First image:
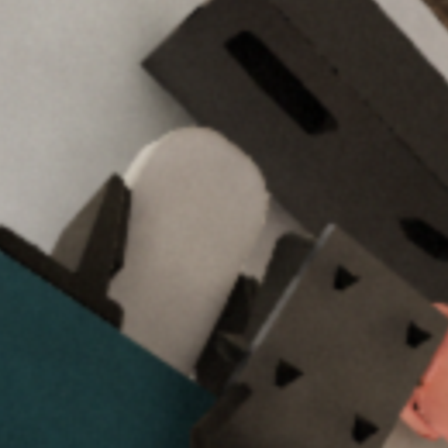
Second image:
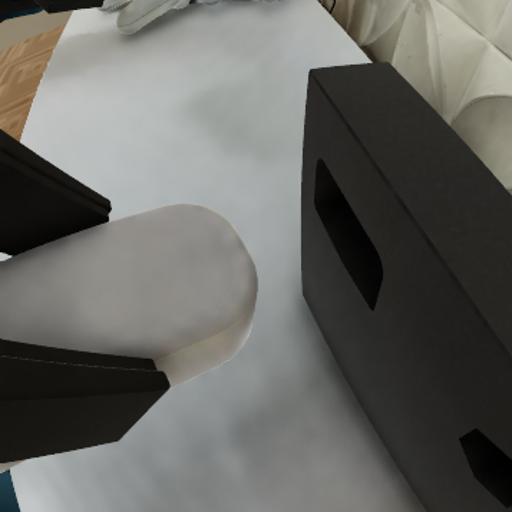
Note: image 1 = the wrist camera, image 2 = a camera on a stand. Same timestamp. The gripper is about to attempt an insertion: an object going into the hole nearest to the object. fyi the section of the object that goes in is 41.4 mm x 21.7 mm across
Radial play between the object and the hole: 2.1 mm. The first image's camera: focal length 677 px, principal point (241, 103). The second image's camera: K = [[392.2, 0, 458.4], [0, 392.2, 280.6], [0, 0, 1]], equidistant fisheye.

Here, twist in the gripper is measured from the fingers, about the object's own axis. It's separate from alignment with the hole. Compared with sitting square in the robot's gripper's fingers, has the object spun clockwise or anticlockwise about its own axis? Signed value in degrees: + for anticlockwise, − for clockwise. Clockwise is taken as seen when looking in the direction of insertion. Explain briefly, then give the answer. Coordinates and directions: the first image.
Across its leading end, its midline runs from (196, 130) to (248, 170)
Square in the fingers, that would run from (196, 130) to (247, 170)
So it's rolled about 1° anticlockwise
Final answer: 1
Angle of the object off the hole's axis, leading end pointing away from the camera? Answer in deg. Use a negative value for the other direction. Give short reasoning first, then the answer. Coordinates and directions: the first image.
If it were straight, the object would be seen about 72° from end-on
It's seen about 62° from end-on
Its rear end leans 72 - 62 = 10° nearer to the camera, so its leading end points further from the camera
Final answer: 10
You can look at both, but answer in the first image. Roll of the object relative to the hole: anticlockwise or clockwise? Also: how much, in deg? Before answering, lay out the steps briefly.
Across its leading end, its midline runs from (196, 130) to (248, 170)
Matched to the hole, that would run from (195, 130) to (248, 170)
So it's rolled about 2° clockwise
Final answer: Clockwise, 2°
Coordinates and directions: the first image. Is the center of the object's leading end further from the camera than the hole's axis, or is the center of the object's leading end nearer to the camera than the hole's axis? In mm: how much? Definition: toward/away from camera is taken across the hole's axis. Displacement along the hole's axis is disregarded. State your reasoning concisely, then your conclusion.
The first image: leading end at (222, 150), hole at (280, 85)
The second image: leading end at (243, 263), hole at (343, 231)
Let g be the gap along the axis, d the offset away from the first image's camera, and s the offset to the right in the first image
s ≈ -0.3 mm
In the first image it looks 27.5 mm out along the axis: 0.91 g + 0.42 d = 27.5
In the second image it looks -0.4 mm across the axis (down is positive): 0.74 d + 0.67 s = -0.4
Solving: g = 30.3 mm, d = -0.3 mm
Final answer: Nearer, 0.3 mm
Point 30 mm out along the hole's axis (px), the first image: (224, 150)
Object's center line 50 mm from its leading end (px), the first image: (145, 289)
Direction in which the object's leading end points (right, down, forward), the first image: [0.42, -0.74, 0.53]
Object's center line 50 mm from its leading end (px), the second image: (71, 329)
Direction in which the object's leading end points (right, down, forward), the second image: [0.61, -0.31, 0.73]
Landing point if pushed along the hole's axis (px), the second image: (342, 230)
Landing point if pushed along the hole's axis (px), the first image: (279, 85)
